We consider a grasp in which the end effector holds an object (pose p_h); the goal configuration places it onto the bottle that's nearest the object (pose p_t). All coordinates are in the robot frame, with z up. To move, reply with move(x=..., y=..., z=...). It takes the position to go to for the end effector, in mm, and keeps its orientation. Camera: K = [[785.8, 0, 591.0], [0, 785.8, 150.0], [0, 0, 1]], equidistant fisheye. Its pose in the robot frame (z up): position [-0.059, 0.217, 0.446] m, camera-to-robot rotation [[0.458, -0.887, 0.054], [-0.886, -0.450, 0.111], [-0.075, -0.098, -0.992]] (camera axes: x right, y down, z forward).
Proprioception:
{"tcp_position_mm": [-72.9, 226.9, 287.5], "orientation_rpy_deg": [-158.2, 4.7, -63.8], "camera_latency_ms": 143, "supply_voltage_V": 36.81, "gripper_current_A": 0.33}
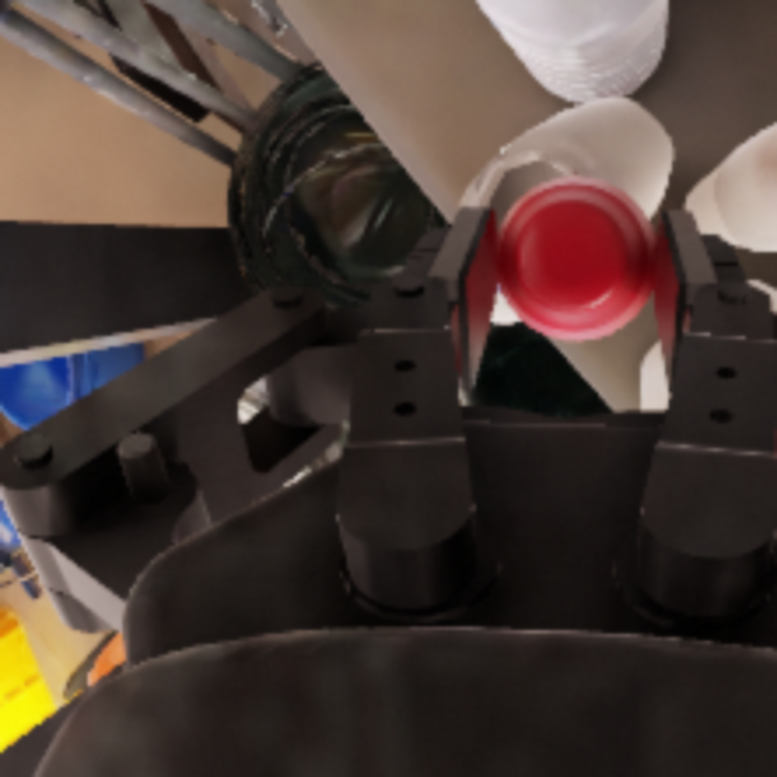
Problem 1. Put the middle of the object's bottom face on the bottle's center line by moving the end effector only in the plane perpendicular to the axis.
move(x=-68.9, y=245.3, z=287.5)
